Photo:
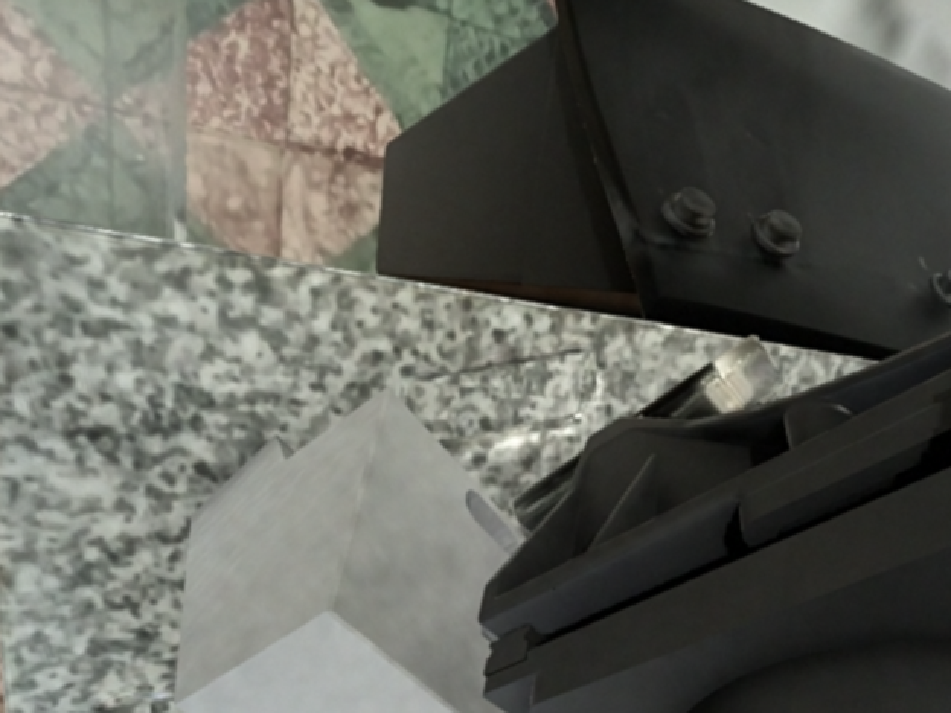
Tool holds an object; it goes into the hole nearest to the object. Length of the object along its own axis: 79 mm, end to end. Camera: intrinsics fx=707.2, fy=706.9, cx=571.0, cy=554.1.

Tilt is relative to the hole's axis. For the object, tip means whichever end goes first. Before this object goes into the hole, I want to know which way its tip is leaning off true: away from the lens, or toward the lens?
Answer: Away from the lens

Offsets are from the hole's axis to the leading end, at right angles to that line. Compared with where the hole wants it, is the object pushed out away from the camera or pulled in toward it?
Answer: Pulled in

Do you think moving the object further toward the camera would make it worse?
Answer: Yes

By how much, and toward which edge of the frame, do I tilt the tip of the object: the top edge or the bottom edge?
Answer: 3° toward the top edge

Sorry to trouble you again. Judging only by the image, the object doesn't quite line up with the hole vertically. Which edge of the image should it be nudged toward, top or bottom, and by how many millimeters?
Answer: Top, 7.6 mm

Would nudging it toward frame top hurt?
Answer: No
